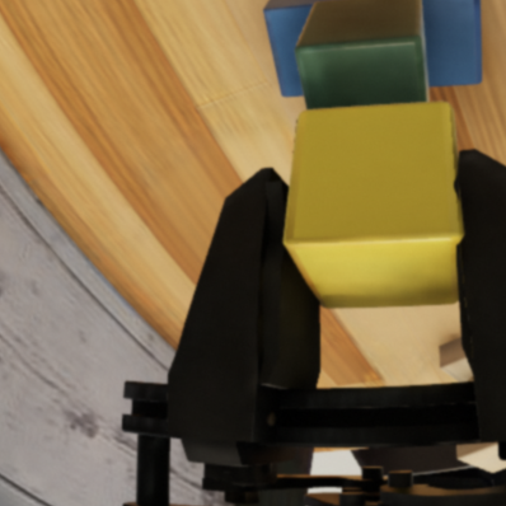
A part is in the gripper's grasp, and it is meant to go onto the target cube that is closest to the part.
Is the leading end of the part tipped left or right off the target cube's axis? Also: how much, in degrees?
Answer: Left, 3.7°

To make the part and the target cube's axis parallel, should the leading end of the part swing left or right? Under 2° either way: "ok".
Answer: Right

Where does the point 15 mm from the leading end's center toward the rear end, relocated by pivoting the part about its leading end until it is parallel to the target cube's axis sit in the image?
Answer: (378, 197)

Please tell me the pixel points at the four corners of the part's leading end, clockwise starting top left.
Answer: (295, 107), (453, 97), (454, 185), (325, 191)

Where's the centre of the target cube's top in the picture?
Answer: (364, 100)

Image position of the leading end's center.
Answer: (382, 149)

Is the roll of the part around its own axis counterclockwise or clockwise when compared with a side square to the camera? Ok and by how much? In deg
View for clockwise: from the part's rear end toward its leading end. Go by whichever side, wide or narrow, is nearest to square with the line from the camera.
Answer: Counterclockwise, 6.6°

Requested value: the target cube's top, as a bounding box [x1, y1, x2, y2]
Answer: [292, 36, 430, 157]

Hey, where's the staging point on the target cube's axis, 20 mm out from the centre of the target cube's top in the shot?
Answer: (357, 151)

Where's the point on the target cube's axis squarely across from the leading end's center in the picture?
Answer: (357, 147)

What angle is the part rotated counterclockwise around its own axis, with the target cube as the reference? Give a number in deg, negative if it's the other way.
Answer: -0.9

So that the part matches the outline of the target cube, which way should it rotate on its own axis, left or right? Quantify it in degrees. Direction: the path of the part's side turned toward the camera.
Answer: Left, 0.9°

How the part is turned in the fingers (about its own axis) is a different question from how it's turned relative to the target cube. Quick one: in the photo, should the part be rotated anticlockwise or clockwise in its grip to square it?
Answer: It should be rotated anticlockwise in its grip.

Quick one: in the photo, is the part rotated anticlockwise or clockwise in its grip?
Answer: It's rotated clockwise in its grip.

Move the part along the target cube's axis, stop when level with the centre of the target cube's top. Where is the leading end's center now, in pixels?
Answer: (385, 103)

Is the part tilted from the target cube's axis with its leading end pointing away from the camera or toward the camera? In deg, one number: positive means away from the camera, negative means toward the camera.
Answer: -17.8

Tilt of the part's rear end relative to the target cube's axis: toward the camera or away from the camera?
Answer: Away
